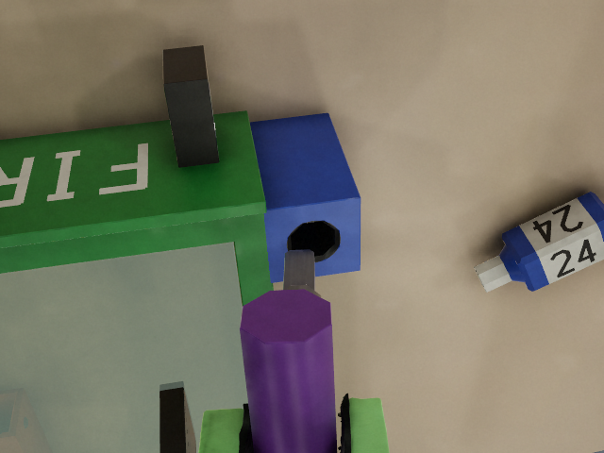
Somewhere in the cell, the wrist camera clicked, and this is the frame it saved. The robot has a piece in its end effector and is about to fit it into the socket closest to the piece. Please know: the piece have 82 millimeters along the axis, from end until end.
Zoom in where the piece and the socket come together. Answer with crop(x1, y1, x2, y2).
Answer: crop(220, 160, 390, 330)
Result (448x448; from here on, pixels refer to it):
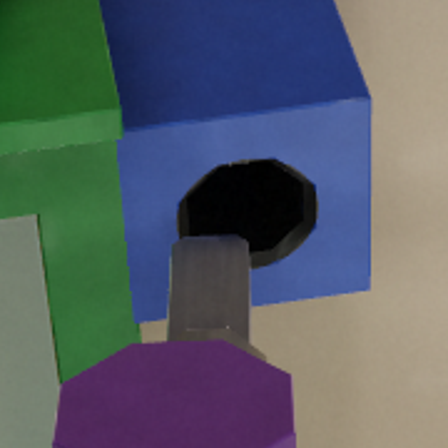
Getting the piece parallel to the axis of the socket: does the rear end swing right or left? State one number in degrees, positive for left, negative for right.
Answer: -7
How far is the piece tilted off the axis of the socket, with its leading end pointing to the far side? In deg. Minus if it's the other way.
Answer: 12
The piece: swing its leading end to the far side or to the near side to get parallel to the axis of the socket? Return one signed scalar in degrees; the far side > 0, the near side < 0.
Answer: -12
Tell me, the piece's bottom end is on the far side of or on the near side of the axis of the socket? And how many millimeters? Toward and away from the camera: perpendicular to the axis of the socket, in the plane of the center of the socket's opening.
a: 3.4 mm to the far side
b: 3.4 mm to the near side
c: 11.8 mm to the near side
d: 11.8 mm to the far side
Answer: b
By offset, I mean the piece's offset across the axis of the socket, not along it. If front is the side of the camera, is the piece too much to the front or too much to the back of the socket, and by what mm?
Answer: Too much to the front, 3.4 mm.
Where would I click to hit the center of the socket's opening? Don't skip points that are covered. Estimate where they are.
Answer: [247, 215]
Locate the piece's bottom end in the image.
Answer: [211, 259]
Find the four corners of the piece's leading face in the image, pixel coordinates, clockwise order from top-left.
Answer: [176, 232], [243, 229], [246, 286], [180, 289]
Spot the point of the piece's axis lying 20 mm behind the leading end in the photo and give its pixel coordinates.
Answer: [210, 366]
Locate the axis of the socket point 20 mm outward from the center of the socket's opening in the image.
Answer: [281, 338]
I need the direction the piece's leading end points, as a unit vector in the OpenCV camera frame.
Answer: [0.00, -0.48, 0.88]
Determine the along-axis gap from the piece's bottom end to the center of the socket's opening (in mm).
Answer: 9.4
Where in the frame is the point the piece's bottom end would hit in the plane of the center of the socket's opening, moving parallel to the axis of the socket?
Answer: [198, 203]
